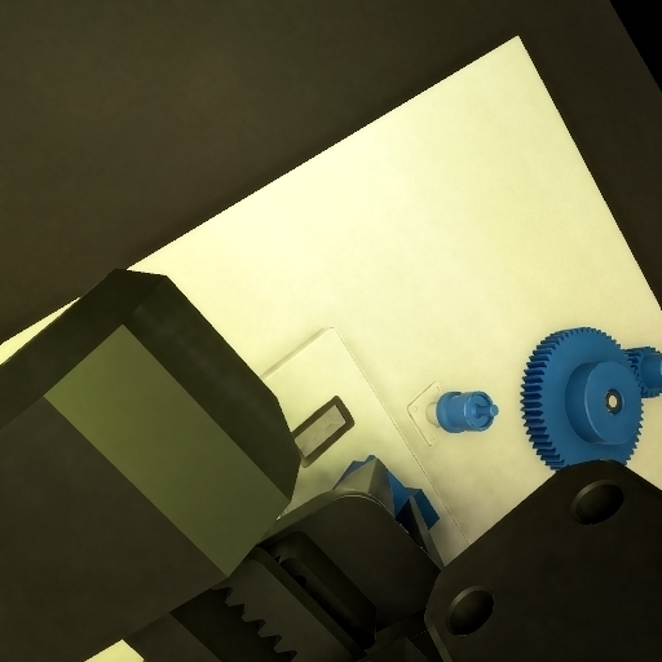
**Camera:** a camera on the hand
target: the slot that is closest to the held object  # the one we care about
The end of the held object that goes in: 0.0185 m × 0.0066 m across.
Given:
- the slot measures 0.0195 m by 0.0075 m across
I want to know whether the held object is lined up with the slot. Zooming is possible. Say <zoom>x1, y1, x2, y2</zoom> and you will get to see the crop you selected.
<zoom>200, 370, 470, 640</zoom>
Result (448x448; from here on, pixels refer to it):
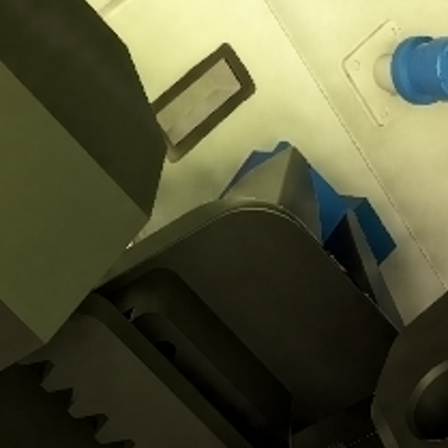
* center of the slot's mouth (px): (200,101)
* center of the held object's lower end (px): (236,201)
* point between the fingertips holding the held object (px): (291,188)
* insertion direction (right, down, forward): [-0.50, 0.12, 0.86]
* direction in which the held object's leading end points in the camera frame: [-0.50, 0.12, 0.86]
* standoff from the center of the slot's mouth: 13.0 mm
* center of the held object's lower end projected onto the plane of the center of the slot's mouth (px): (201,196)
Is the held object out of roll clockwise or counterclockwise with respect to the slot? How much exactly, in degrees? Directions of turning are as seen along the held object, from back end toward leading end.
counterclockwise, 12°
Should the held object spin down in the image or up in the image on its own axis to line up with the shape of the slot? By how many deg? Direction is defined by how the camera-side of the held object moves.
up, 12°
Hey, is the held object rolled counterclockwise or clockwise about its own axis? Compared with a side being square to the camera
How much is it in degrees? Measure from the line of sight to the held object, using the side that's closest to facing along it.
clockwise, 33°
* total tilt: 0°
